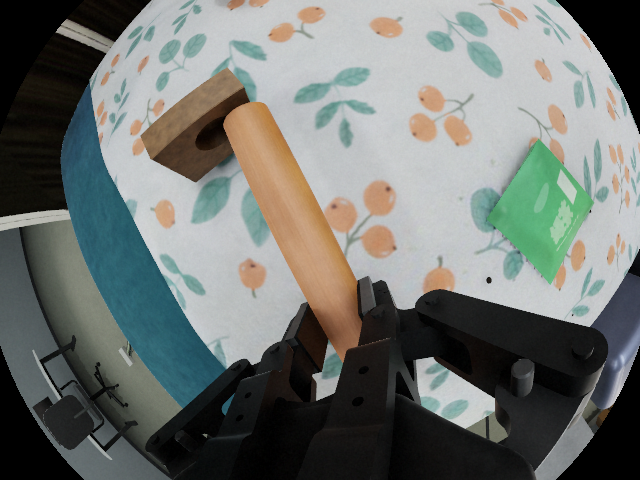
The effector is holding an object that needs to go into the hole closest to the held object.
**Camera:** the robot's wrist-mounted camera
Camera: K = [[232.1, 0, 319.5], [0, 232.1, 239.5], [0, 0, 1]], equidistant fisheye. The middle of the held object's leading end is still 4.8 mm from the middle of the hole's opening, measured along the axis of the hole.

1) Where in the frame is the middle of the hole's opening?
(216, 133)

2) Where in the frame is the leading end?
(245, 116)

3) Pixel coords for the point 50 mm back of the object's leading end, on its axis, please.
(282, 193)

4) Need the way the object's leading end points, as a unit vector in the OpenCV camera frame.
[-0.45, -0.89, -0.06]

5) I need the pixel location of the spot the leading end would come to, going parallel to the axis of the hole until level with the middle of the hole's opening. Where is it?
(241, 110)

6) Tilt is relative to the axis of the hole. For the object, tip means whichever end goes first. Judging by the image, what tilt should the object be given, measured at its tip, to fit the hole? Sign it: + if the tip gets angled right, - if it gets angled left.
-10°

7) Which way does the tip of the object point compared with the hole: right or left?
Right

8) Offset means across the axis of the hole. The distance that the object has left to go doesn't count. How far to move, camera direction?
4 mm away from the camera.

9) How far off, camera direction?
4 mm too close to the camera.

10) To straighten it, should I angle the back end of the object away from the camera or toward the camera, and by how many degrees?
Toward the camera, 2 degrees

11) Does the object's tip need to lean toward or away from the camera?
It needs to lean away from the camera.
